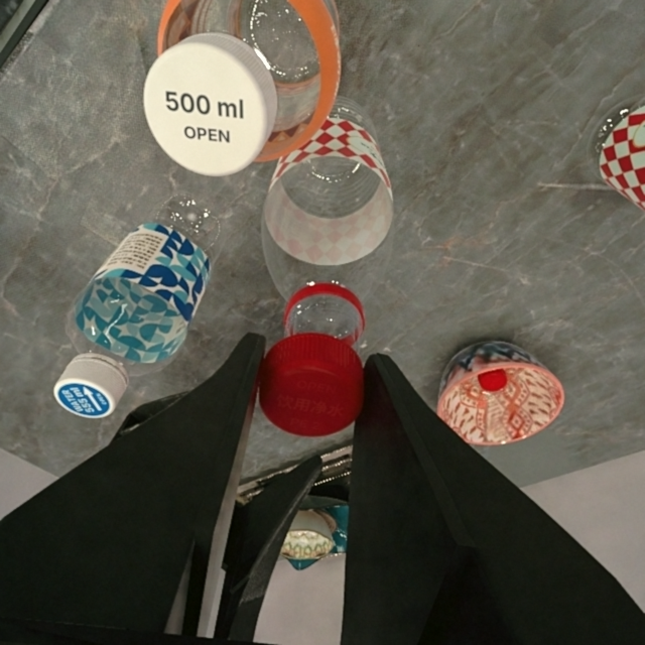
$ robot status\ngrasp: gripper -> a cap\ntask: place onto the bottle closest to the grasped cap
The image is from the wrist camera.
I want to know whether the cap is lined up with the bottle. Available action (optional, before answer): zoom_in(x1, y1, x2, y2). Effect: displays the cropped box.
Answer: zoom_in(180, 240, 410, 470)
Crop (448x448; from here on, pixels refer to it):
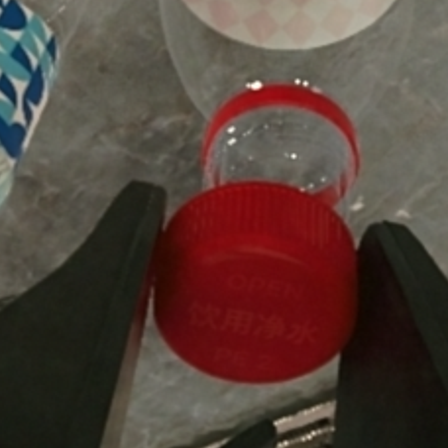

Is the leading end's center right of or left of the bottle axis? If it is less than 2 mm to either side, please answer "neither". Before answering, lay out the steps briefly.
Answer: Leading end at x=257, y=259, bottle at x=278, y=209
Gap along the axis ≈ 19.2 mm
Pushed straight on, it lands at x=263, y=174
Its miss has a component of 17.4 px left
Scale that way ≈ 6.02 px/mm
Offset = 17.4 / 6.02 = 2.9 mm
Final answer: Left

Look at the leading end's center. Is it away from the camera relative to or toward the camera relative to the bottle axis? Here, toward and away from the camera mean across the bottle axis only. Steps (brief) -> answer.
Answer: Leading end at x=257, y=259, bottle at x=278, y=209
Gap along the axis ≈ 19.2 mm
Pushed straight on, it lands at x=263, y=174
Its miss has a component of 34.5 px toward the camera
Scale that way ≈ 4.53 px/mm
Offset = 34.5 / 4.53 = 7.6 mm
Final answer: Toward

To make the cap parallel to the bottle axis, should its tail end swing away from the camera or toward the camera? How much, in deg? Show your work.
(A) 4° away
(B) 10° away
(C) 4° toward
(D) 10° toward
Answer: If it were straight, the cap would be seen about 46° from end-on
It's seen about 42° from end-on
Its tail end leans 46 - 42 = 4° toward the camera, so its leading end points away from the camera
Final answer: A
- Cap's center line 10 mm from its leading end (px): x=254, y=308
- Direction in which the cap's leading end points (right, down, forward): [0.02, -0.58, 0.82]
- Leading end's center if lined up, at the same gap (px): x=275, y=295
